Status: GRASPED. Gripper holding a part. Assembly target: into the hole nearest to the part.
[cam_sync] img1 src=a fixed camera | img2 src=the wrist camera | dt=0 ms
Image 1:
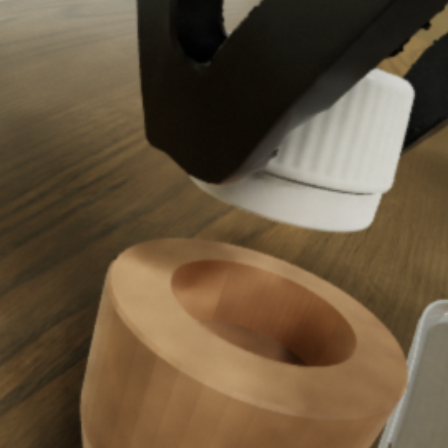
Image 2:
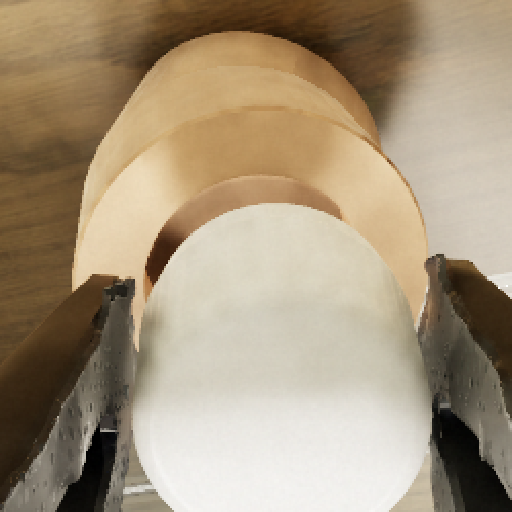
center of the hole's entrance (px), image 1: x=266, y=305
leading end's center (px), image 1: x=281, y=191
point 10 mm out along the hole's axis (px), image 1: x=289, y=249
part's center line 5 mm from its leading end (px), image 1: x=289, y=160
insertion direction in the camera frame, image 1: [-0.28, 0.88, 0.39]
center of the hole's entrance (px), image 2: x=256, y=281
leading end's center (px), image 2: x=275, y=314
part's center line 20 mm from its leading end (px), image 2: x=282, y=422
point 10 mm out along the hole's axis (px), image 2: x=267, y=317
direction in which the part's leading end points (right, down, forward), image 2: [-0.01, -0.22, 0.98]
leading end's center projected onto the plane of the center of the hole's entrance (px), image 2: x=254, y=250
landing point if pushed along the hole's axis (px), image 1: x=244, y=291
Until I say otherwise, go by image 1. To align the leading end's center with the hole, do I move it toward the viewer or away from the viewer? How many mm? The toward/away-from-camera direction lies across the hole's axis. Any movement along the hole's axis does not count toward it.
toward, 2.2 mm
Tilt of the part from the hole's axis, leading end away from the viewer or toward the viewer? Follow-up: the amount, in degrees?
away, 7 degrees
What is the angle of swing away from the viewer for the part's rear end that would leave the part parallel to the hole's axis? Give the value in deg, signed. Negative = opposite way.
7
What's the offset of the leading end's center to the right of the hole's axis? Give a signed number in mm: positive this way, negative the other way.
-4.2
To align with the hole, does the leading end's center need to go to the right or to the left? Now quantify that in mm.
right, 4.2 mm
